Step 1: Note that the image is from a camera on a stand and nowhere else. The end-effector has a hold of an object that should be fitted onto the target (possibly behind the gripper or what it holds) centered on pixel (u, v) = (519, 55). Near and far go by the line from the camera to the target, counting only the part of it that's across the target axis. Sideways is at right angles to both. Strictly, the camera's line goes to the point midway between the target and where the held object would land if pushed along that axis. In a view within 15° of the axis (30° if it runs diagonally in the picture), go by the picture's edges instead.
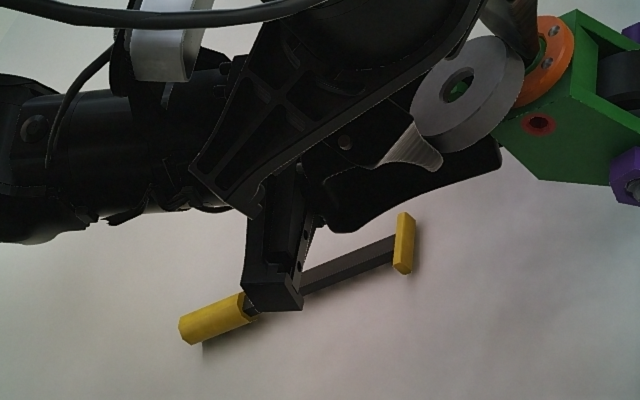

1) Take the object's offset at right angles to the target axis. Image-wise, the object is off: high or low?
Low
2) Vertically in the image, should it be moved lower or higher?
Higher
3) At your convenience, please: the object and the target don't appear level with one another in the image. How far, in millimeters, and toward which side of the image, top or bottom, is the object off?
Toward the bottom, 23.8 mm
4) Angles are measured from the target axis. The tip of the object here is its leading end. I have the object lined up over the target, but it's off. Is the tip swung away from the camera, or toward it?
Toward the camera.
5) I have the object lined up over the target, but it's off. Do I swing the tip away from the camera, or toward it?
Away from the camera.
